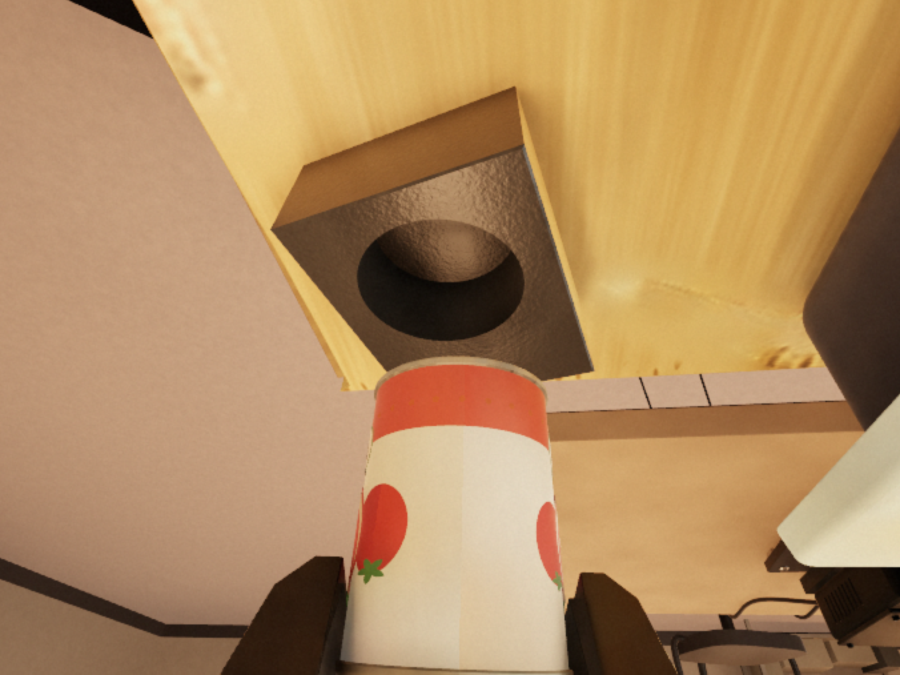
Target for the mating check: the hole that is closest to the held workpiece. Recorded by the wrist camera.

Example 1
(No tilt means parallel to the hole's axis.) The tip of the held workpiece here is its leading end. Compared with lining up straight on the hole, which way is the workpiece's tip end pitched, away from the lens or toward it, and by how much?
Toward the lens, 9°

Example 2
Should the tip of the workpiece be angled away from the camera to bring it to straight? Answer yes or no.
yes
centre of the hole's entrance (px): [440, 287]
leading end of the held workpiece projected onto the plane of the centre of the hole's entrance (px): [462, 322]
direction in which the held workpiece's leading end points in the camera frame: [0.03, -0.80, 0.59]
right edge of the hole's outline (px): [523, 291]
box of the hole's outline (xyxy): [357, 219, 524, 340]
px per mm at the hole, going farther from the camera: 2.5

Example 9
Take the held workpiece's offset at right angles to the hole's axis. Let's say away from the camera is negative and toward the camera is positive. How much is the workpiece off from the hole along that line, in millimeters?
-15 mm

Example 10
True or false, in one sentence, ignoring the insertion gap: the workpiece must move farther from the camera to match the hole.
False, it must not move farther from the camera.
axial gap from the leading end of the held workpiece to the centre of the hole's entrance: 0.026 m
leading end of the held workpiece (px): [460, 396]
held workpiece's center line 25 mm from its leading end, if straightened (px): [458, 489]
